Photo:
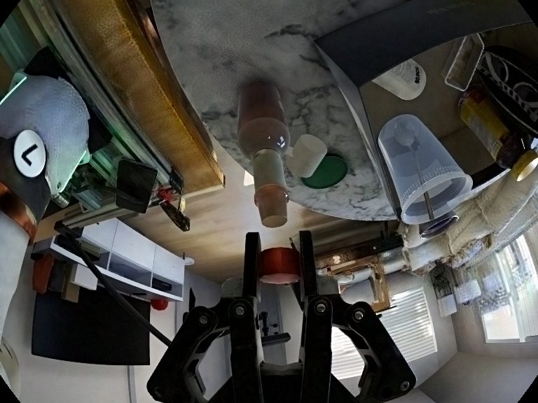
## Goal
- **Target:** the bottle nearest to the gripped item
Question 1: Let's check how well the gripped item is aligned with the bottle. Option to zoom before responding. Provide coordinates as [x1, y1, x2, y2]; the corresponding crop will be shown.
[230, 160, 360, 290]
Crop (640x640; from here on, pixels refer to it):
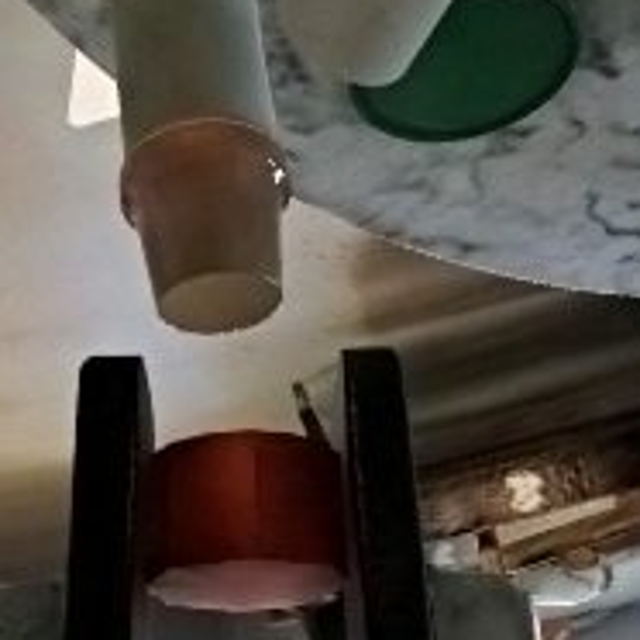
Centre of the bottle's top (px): (220, 305)
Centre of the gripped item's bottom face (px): (243, 470)
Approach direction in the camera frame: [-0.09, -0.82, 0.56]
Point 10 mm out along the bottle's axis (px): (227, 369)

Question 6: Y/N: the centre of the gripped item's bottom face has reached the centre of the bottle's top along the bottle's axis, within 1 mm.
No
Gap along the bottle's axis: 28.8 mm
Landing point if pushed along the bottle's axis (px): (218, 265)
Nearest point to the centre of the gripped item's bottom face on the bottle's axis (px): (243, 498)

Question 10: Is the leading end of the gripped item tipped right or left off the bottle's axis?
Right

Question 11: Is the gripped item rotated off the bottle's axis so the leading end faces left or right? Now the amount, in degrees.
Right, 5°

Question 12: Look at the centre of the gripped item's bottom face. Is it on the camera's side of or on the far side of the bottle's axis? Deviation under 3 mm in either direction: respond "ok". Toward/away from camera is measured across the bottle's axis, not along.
Camera's side

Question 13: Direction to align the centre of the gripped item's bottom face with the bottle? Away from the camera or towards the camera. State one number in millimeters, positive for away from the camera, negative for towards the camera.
+10.9

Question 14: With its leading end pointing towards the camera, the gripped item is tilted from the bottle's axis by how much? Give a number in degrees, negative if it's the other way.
-1
